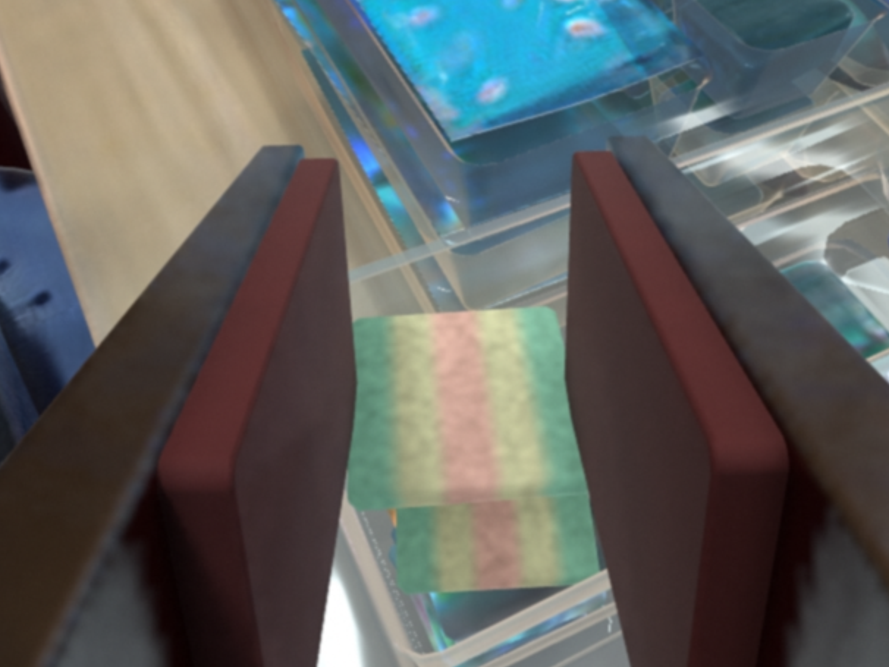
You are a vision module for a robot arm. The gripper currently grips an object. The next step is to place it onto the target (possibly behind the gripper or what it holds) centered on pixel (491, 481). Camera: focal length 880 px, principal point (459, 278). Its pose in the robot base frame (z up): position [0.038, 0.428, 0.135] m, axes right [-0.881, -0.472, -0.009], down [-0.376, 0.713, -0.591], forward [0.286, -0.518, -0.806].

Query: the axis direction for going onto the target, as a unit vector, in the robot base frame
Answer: [0.00, 0.00, -1.00]

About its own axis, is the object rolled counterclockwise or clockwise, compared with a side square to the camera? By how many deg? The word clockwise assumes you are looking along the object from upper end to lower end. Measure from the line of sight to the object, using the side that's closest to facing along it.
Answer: 4 deg counterclockwise

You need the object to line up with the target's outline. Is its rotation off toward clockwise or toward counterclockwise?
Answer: It's off toward counterclockwise.

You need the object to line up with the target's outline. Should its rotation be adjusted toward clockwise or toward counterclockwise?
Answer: It should be adjusted toward clockwise.

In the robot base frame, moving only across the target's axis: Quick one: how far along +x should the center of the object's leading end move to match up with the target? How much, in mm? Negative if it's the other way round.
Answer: -3

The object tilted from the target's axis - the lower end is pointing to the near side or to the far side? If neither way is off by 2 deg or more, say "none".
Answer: Near side

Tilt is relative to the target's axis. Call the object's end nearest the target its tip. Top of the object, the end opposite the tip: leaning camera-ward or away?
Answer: Away

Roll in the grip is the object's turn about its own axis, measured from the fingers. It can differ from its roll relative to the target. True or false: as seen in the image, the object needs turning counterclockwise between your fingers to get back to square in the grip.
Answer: False

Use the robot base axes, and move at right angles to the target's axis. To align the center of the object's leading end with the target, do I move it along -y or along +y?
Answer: -y

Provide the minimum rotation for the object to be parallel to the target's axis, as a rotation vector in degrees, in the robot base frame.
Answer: [-11, -6, 0]

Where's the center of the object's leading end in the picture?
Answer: (462, 409)

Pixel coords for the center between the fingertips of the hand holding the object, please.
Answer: (458, 280)

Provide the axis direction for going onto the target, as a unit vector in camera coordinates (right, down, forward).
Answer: [0.01, 0.59, 0.81]

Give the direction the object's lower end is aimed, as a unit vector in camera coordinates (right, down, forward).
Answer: [0.01, 0.76, 0.65]

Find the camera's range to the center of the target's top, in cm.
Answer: 9.7 cm

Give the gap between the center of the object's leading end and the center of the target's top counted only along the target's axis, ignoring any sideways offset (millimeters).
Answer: 16

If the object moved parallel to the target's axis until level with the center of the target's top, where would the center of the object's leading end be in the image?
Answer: (463, 479)
